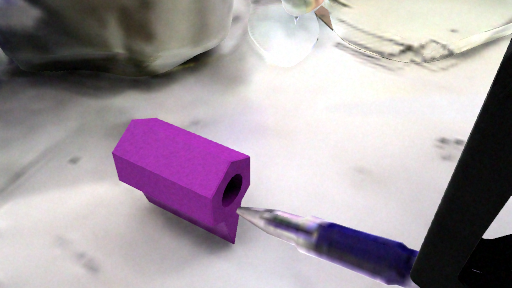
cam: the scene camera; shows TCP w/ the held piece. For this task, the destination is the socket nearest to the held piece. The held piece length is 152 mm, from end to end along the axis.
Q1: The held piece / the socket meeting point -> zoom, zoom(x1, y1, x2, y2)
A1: zoom(150, 108, 330, 288)
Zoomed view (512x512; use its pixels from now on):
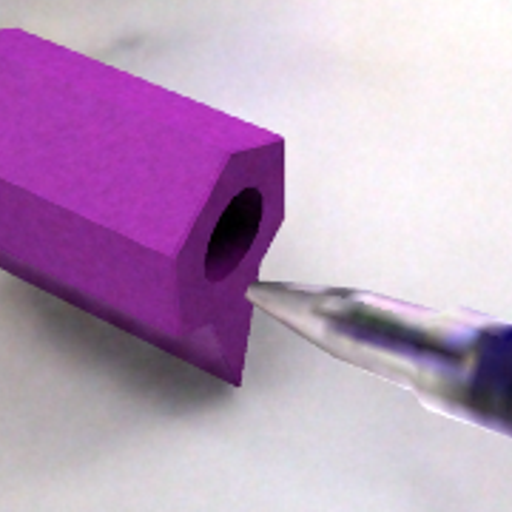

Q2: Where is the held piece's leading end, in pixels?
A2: [252, 290]

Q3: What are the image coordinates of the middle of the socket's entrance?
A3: [234, 236]

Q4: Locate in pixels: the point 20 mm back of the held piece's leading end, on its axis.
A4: [397, 340]

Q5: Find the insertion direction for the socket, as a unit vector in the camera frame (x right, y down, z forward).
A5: [-0.86, -0.34, 0.39]

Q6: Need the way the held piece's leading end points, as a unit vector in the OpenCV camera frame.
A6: [-0.84, -0.21, 0.50]

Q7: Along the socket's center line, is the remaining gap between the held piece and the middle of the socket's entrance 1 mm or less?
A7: no

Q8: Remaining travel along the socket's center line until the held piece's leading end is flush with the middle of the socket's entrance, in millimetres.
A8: 6 mm

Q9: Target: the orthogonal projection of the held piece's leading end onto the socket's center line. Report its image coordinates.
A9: [274, 254]

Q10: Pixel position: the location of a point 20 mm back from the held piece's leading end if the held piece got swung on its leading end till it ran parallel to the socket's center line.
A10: [398, 359]

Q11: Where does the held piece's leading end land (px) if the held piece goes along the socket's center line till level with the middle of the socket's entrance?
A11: [212, 272]

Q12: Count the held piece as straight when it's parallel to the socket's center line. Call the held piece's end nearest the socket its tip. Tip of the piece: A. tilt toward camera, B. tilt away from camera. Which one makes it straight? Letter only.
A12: A

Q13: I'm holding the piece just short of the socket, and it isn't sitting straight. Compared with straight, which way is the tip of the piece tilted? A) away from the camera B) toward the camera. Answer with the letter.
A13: A

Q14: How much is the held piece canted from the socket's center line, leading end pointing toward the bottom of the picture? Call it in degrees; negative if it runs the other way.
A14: +5

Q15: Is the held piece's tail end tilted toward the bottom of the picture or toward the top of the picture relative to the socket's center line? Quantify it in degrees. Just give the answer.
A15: up, 5°

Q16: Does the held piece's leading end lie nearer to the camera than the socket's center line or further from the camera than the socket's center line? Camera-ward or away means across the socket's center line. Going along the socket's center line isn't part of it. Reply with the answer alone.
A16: nearer
